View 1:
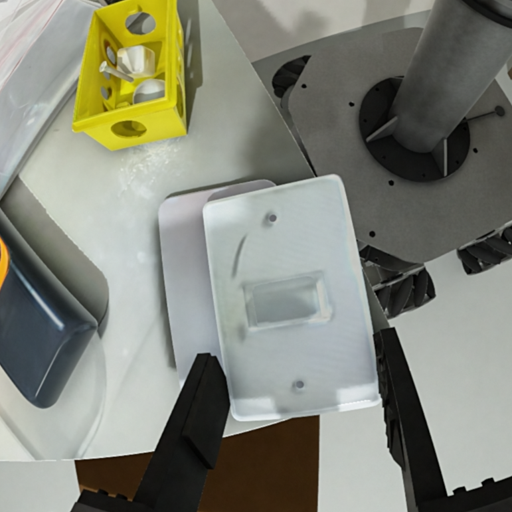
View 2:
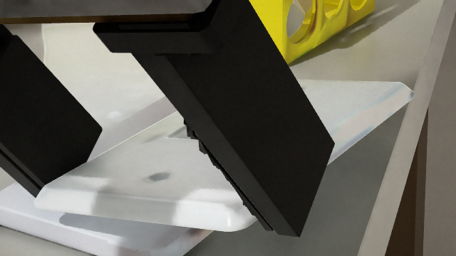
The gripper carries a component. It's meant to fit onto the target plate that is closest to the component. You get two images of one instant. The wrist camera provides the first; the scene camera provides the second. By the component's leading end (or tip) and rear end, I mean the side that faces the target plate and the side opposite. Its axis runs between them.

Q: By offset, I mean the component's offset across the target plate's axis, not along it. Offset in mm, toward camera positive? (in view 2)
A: 23.4 mm

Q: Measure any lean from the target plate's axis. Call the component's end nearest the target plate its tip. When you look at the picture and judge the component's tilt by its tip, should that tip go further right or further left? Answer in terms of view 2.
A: The tip should go further left.

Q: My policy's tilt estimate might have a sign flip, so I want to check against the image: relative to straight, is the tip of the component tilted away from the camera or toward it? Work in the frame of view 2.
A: The tip is tilted toward the camera.

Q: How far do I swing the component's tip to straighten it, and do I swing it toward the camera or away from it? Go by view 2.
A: 6°, away from the camera

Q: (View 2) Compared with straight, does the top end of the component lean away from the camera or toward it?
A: away

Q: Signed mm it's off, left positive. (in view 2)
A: -19.9 mm
